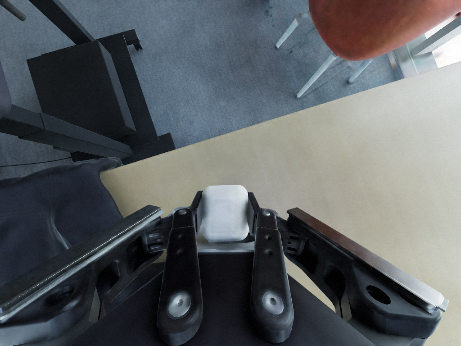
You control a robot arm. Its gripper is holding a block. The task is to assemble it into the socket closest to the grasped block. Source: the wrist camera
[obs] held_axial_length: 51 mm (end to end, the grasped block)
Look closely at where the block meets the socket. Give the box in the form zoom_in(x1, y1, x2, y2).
zoom_in(140, 150, 260, 270)
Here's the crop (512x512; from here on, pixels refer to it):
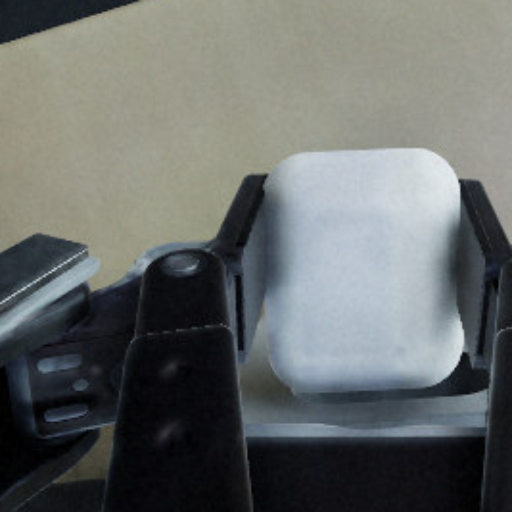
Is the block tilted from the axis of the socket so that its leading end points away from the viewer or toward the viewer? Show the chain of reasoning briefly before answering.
If it were straight, the block would be seen about 69° from end-on
It's seen about 60° from end-on
Its rear end leans 69 - 60 = 9° toward the viewer, so its leading end points away from the viewer
So: away
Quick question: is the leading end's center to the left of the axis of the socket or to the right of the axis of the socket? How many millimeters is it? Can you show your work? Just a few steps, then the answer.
Leading end at (366, 381), socket at (395, 375)
Gap along the axis ≈ 1.1 mm
Pushed straight in, it lands at (366, 386)
Its miss has a component of 29.3 px to the left
Scale that way ≈ 4.46 px/mm
Offset = 29.3 / 4.46 = 6.6 mm
So: left, 6.6 mm
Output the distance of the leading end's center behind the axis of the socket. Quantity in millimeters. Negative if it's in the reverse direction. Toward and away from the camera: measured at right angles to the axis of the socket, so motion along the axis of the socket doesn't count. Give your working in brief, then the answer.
Leading end at (366, 381), socket at (395, 375)
Gap along the axis ≈ 1.1 mm
Pushed straight in, it lands at (366, 386)
Its miss has a component of 9.7 px toward the viewer
Scale that way ≈ 1.76 px/mm
Offset = 9.7 / 1.76 = 5.5 mm
So: -5.5
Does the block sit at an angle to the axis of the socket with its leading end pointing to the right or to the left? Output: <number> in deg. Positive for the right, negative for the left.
-1
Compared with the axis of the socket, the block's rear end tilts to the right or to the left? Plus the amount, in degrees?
right, 1°
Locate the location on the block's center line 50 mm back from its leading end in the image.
(358, 156)
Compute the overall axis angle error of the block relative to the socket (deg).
9°
